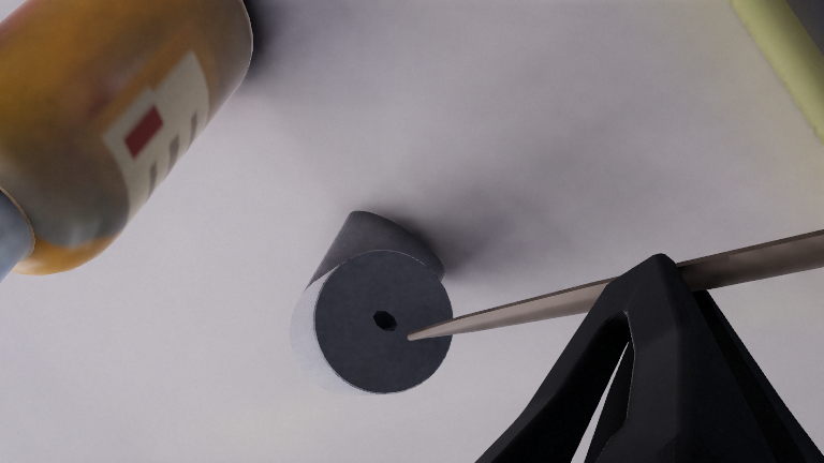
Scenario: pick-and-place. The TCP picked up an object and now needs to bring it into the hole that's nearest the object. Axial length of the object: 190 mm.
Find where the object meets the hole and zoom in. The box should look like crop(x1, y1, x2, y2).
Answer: crop(350, 260, 470, 380)
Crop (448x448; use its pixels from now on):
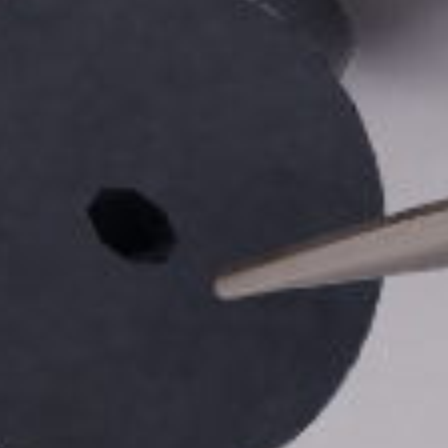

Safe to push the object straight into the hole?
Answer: No. Tilt the object's rear end 8.9° toward the viewer, pivoting on its leading end. Shift the object 6.4 mm toward the top of the picture and 2.4 mm toward the viewer. Then push it straight in.

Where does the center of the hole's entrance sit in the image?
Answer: [132, 226]

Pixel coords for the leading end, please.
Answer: [228, 281]

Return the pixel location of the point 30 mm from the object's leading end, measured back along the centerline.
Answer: [404, 244]

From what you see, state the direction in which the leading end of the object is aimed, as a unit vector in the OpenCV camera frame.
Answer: [-0.41, 0.18, 0.89]

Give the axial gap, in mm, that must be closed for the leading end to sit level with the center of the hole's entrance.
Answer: Hard to tell from nearly end-on: probably 6 to 36 mm. A look from the side would settle it.

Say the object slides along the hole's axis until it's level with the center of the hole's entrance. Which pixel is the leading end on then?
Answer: [181, 293]

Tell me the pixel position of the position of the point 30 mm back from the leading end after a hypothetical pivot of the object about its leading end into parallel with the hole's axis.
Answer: [343, 253]
